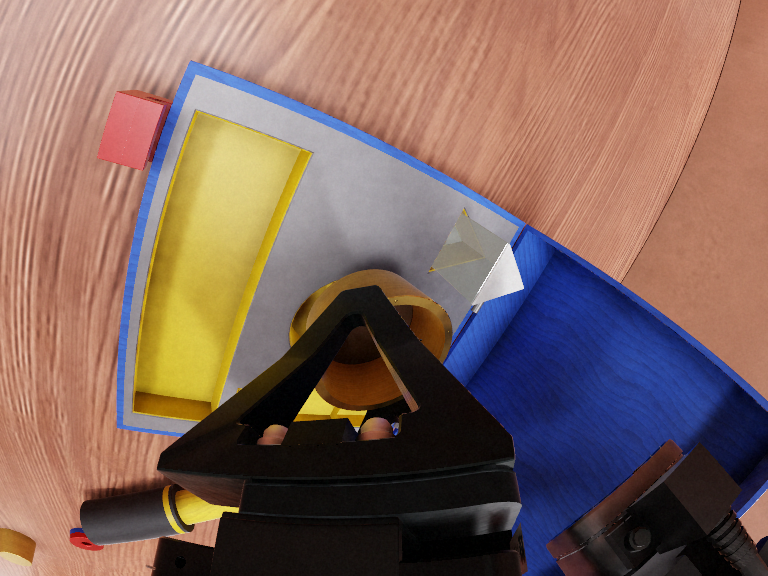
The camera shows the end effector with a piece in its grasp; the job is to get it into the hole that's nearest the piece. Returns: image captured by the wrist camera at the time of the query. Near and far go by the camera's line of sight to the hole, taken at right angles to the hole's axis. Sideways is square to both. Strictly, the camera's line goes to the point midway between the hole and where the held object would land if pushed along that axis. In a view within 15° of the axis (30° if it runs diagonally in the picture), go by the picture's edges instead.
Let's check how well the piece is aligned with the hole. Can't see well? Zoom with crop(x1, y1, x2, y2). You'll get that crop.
crop(230, 100, 500, 370)
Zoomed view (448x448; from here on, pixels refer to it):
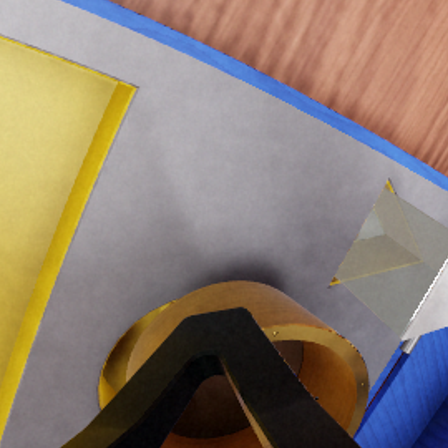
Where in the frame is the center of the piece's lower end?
x=220, y=365
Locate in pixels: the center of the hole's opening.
x=195, y=380
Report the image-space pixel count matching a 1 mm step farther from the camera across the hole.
2.5
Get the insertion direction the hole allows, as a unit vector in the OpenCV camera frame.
[-0.40, -0.51, 0.76]
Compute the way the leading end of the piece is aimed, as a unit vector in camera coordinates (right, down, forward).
[-0.38, -0.52, 0.76]
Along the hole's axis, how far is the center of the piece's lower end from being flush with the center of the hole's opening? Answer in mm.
17.6 mm
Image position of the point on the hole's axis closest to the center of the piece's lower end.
x=216, y=418
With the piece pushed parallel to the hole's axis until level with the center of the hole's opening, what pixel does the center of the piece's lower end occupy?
x=198, y=329
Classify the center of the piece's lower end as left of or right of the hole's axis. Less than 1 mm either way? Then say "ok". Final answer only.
Right
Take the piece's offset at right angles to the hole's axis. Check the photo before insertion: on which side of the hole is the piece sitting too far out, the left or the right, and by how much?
The right, 8.1 mm
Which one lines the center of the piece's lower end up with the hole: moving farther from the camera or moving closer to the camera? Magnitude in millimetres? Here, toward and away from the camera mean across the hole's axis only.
Farther, 16.5 mm
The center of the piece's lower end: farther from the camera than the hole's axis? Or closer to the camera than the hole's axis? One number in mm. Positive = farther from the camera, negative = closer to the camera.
-16.5
